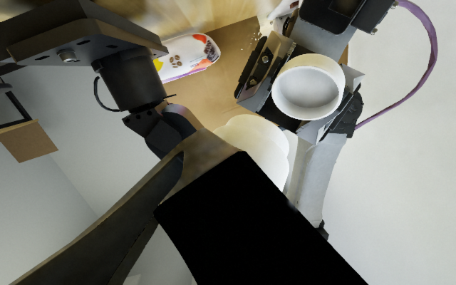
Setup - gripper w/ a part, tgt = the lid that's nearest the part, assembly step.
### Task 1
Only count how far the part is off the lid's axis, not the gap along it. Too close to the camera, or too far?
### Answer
Too far.
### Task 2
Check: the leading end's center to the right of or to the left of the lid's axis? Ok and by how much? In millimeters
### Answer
left, 12.0 mm
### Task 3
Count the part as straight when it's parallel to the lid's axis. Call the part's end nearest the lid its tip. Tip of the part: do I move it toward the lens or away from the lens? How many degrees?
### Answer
Toward the lens, 5°
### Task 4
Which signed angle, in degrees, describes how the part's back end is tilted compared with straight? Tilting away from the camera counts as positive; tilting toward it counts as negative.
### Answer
-5°
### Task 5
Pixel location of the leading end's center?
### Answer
[255, 141]
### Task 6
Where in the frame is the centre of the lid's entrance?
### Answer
[303, 96]
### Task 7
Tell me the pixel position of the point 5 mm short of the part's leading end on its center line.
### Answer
[250, 149]
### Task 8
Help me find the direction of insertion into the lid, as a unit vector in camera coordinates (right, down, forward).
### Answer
[0.44, -0.75, 0.49]
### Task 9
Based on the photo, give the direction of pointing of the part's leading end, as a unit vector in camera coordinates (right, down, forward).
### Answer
[0.45, -0.70, 0.55]
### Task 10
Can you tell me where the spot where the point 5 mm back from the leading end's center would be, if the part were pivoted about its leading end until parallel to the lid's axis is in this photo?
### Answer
[250, 150]
